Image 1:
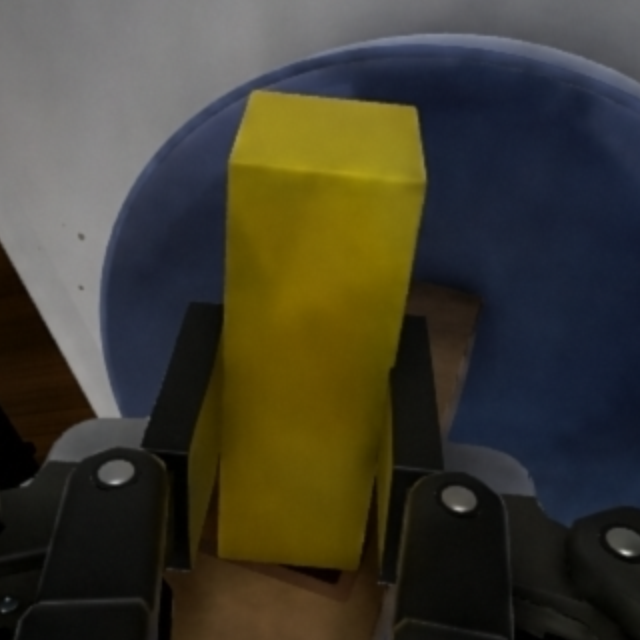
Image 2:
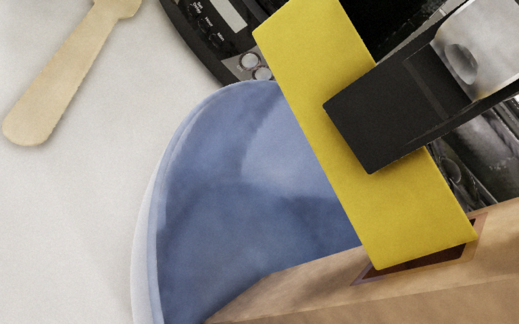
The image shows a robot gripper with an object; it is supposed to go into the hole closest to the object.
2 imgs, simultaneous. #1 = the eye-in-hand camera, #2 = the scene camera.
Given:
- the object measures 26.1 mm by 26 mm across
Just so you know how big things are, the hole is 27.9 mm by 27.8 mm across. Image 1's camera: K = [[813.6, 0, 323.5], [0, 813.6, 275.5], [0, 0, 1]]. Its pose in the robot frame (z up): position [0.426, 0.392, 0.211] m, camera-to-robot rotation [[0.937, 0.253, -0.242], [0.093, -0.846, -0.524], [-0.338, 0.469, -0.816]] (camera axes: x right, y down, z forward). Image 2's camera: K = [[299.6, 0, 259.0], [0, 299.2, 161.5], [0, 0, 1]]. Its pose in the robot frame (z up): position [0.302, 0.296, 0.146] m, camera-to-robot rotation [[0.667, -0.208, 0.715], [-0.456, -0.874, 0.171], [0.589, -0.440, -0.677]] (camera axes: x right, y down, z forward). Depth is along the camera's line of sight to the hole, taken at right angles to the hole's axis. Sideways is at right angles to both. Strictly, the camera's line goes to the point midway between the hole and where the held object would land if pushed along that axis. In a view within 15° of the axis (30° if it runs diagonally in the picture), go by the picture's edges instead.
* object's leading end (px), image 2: [422, 241]
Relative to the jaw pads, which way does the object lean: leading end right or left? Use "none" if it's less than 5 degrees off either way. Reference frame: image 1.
none
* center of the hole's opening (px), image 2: [419, 248]
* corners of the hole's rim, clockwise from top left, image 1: [255, 442], [377, 481], [336, 585], [197, 536]
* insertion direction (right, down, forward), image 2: [0.46, 0.87, -0.17]
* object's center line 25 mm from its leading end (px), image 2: [380, 165]
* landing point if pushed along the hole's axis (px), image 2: [425, 246]
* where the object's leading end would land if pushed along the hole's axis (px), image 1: [292, 515]
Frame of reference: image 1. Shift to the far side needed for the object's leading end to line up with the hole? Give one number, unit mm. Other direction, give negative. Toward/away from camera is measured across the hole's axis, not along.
2
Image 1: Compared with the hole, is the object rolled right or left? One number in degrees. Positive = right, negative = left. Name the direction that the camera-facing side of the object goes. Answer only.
17
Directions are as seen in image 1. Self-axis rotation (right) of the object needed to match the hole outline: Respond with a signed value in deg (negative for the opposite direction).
-17
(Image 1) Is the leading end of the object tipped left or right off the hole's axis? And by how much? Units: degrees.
0 degrees
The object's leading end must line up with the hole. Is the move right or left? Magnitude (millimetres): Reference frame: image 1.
0 mm
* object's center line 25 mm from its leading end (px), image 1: [302, 416]
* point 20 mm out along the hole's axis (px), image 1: [300, 433]
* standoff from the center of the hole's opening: 1 mm
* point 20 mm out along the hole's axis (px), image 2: [383, 188]
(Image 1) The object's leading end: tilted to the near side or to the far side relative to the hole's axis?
far side
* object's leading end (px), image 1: [292, 510]
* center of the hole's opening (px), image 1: [292, 507]
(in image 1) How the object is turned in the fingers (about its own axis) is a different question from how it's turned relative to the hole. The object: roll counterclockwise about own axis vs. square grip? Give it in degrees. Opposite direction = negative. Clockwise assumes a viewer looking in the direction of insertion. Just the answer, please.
0
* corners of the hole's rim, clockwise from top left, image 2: [392, 242], [476, 217], [460, 258], [360, 279]
